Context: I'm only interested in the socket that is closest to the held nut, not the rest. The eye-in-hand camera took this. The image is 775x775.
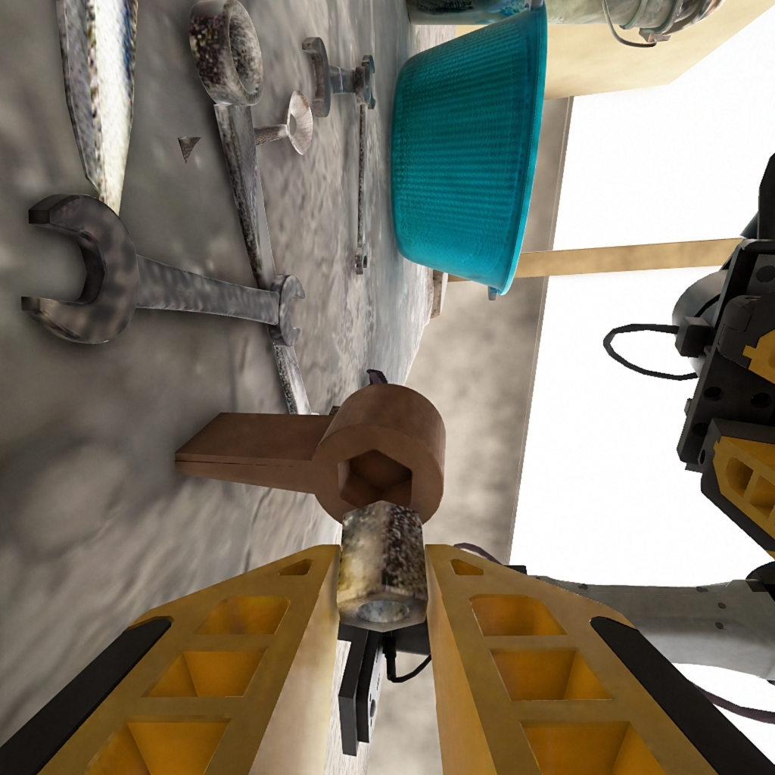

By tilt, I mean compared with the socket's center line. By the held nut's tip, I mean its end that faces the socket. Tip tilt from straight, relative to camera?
13° toward the camera.
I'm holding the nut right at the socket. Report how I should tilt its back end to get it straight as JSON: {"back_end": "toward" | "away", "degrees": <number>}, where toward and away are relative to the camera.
{"back_end": "toward", "degrees": 13}
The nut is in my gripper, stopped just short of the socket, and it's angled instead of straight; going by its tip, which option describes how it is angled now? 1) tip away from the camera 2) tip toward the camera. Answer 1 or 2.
2
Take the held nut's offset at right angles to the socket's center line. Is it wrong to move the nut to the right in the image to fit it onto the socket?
Yes
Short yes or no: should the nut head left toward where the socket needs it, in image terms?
Yes
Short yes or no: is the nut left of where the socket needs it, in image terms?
No
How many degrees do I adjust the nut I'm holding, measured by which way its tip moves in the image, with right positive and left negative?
12°
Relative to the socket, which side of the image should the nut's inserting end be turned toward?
Right
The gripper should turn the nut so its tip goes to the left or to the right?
So the tip goes to the right.
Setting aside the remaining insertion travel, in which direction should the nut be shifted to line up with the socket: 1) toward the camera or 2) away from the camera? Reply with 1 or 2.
1
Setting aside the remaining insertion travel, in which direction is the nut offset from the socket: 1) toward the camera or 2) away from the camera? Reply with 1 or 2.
2
